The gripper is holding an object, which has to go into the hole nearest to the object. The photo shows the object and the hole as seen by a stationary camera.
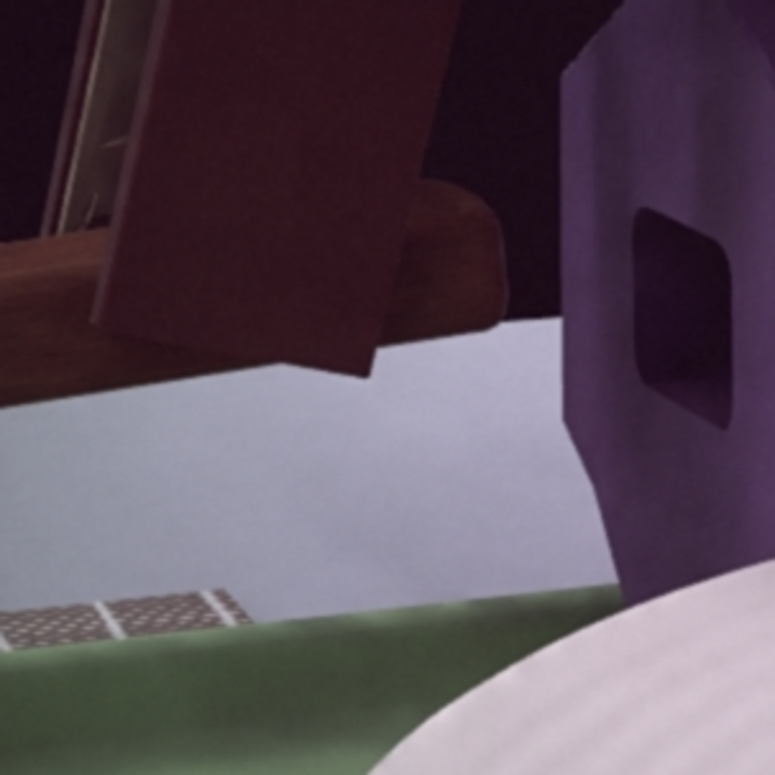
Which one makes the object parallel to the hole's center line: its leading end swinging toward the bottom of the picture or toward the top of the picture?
down
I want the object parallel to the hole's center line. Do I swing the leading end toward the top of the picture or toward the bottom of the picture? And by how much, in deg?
down, 4.6 degrees
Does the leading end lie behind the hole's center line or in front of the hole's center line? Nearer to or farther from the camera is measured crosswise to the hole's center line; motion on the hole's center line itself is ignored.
behind
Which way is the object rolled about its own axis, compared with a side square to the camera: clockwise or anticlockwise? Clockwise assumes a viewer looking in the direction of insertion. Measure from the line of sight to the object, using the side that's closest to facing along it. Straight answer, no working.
clockwise
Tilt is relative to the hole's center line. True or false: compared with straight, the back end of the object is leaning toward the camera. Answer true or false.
false
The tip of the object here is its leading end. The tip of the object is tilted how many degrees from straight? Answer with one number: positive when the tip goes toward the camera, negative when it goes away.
+2.7°
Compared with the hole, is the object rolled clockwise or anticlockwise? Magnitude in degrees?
clockwise, 1.0 degrees
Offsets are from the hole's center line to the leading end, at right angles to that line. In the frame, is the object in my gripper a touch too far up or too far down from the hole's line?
up
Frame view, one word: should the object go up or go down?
down
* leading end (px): [492, 248]
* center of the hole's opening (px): [681, 315]
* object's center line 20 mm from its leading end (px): [277, 283]
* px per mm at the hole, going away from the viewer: 4.3
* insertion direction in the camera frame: [0.90, -0.11, 0.42]
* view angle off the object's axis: 73.2 degrees
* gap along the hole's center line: 15 mm
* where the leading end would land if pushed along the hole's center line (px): [644, 236]
